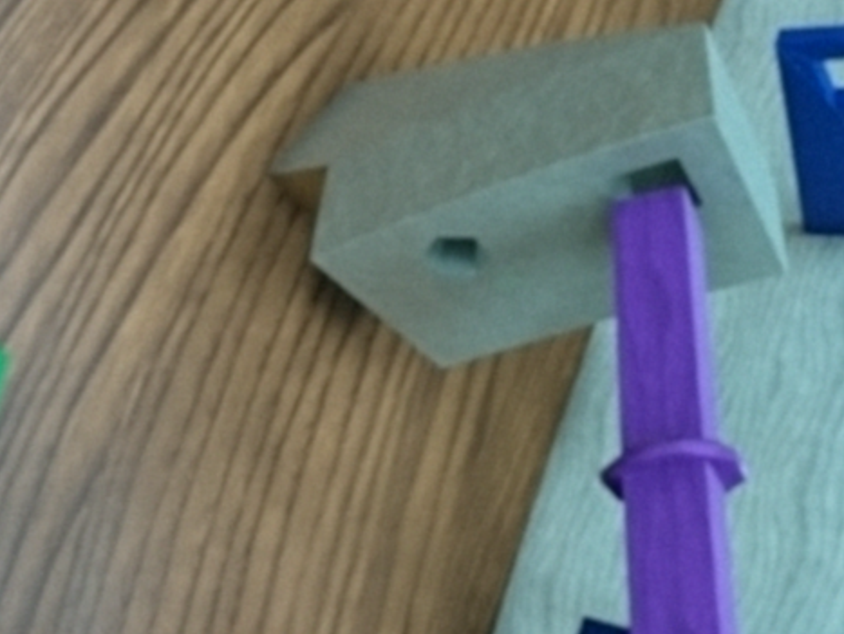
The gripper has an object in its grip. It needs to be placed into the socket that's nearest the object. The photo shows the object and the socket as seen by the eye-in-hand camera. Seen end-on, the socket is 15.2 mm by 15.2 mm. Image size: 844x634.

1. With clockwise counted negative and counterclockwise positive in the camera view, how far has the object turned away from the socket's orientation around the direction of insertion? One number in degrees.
-6°

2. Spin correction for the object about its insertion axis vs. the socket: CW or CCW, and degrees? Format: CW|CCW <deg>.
CCW 6

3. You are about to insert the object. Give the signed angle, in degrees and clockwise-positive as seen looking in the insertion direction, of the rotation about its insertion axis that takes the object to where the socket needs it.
-6°

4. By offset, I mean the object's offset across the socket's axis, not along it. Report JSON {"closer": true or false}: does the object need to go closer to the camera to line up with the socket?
{"closer": true}

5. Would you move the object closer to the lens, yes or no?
Yes

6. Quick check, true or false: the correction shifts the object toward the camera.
True
